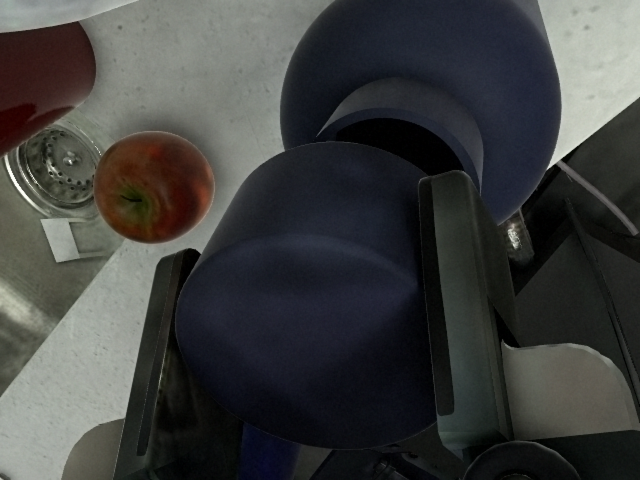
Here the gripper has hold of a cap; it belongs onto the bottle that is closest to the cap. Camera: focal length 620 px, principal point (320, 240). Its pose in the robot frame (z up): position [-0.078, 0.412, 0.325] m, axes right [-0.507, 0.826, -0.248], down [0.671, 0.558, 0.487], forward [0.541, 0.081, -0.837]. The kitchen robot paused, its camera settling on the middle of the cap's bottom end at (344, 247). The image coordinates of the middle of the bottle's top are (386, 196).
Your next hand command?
Tilt the cap's tail end 5° left and 4° closer to the camera, pivoting on its leading end. Shift the cap 4 mm right and 3 mm closer to the camera. Then slide it straight on.

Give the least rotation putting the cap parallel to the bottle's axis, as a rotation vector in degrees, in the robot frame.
[6, -3, 0]

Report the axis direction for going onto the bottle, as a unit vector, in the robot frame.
[0.00, 0.00, -1.00]

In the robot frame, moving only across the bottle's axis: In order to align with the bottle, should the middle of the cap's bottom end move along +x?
No

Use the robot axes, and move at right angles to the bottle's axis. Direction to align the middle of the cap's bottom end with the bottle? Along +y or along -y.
+y
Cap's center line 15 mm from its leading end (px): (329, 302)
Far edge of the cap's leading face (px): (312, 326)
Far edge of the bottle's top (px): (357, 267)
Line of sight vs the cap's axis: 37°
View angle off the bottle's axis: 27°
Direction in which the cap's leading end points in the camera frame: [0.19, -0.58, 0.80]
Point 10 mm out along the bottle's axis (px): (377, 219)

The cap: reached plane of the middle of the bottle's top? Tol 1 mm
No
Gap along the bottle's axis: 18 mm
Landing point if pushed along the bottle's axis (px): (363, 202)
